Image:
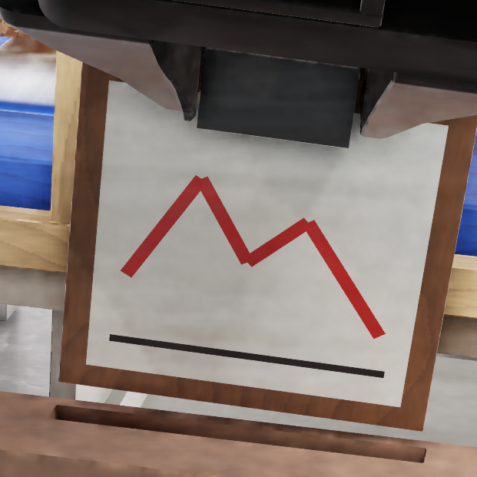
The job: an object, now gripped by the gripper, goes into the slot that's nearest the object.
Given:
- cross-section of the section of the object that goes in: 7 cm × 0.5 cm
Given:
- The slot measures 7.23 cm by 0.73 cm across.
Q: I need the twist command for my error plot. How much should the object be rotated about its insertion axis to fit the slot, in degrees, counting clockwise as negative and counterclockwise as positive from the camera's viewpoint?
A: -5.0°
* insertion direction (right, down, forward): [-0.06, 0.95, 0.30]
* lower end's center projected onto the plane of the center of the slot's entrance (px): (239, 427)
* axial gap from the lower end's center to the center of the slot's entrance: 5.7 mm
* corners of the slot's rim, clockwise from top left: (56, 404), (426, 448), (423, 463), (47, 418)
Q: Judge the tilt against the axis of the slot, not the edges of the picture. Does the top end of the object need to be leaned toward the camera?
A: No
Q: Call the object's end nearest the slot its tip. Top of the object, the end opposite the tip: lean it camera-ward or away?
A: Away
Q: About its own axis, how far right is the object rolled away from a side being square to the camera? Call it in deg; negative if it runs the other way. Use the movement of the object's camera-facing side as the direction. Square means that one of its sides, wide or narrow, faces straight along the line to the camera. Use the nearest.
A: -1.0
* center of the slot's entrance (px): (236, 433)
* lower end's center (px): (241, 400)
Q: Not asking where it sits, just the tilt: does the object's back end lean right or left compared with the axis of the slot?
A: right
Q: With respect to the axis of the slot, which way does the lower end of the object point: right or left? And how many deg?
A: 2.8° left
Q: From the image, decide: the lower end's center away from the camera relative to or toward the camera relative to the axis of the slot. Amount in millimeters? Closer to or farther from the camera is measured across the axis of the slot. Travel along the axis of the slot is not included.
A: 2.8 mm away
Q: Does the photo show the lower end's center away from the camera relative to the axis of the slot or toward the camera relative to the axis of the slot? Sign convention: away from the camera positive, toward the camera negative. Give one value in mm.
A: +2.8
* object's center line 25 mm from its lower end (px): (255, 289)
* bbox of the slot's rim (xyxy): [47, 404, 426, 463]
